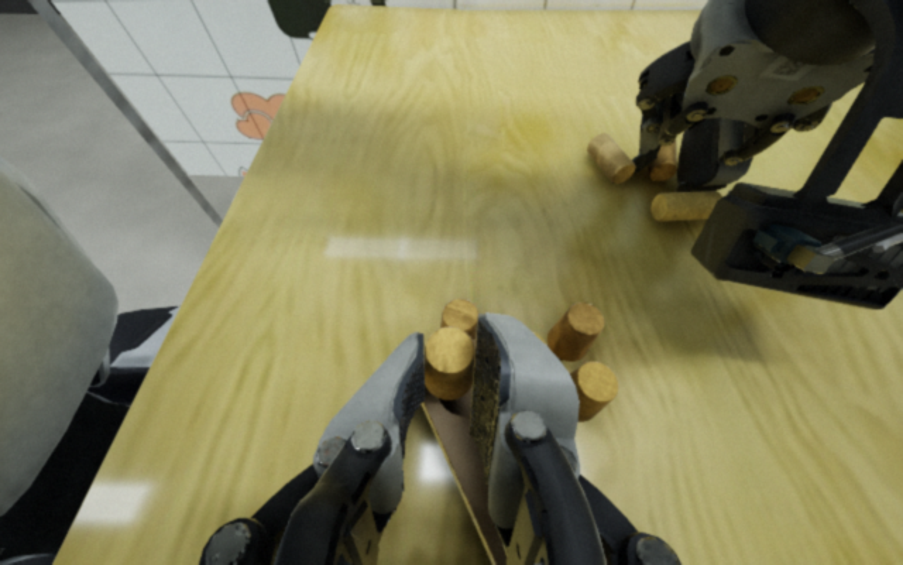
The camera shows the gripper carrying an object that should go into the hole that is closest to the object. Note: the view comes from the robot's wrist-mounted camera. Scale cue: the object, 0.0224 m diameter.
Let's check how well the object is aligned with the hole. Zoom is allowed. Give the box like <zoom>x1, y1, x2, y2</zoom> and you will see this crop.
<zoom>380, 310, 530, 460</zoom>
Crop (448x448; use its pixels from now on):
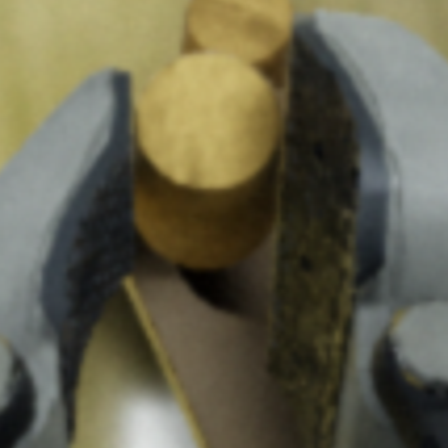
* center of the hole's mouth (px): [249, 232]
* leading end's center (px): [205, 191]
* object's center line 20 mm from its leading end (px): [207, 146]
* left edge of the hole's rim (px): [169, 224]
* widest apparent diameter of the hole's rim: 164 px
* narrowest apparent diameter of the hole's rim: 160 px
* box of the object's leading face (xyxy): [128, 117, 281, 270]
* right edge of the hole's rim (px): [330, 239]
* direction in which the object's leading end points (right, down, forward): [-0.02, 0.53, 0.85]
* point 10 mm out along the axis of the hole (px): [252, 211]
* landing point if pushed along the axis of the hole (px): [205, 196]
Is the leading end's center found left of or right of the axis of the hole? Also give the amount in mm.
6.9 mm left
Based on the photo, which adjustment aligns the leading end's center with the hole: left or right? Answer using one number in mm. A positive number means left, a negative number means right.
-6.9
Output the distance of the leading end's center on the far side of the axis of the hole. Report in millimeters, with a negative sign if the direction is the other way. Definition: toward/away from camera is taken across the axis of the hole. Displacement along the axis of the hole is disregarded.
+4.7
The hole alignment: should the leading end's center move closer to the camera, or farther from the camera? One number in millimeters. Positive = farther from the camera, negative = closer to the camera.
-4.7
